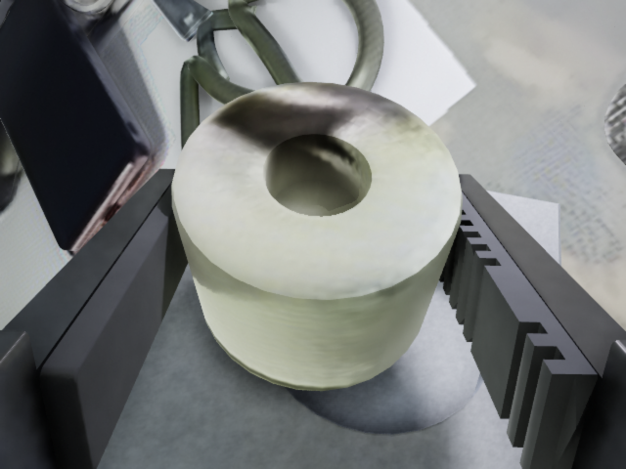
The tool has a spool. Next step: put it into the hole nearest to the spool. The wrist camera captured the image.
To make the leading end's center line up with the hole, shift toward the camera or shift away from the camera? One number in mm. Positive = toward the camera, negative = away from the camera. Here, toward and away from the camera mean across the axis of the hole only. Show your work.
Leading end at (314,283), hole at (375,311)
Gap along the axis ≈ 6.3 mm
Pushed straight in, it lands at (313,299)
Its miss has a component of 3.6 px away from the camera
Scale that way ≈ 4.58 px/mm
Offset = 3.6 / 4.58 = 0.8 mm
Answer: 0.8

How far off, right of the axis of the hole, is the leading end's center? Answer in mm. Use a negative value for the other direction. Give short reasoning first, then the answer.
Leading end at (314,283), hole at (375,311)
Gap along the axis ≈ 6.3 mm
Pushed straight in, it lands at (313,299)
Its miss has a component of 62.9 px left
Scale that way ≈ 5.17 px/mm
Offset = 62.9 / 5.17 = 12.2 mm
Answer: -12.2

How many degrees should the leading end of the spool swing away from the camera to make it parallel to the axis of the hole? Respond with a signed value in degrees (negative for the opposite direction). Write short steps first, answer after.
If it were straight, the spool would be seen about 30° from end-on
It's seen about 32° from end-on
Its rear end leans 32 - 30 = 2° away from the camera, so its leading end points toward the camera
Answer: 2

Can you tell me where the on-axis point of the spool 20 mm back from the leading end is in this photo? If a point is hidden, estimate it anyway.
(316,216)

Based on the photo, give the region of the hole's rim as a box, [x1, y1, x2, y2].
[257, 215, 496, 433]

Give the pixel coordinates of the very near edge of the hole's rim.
(365,433)
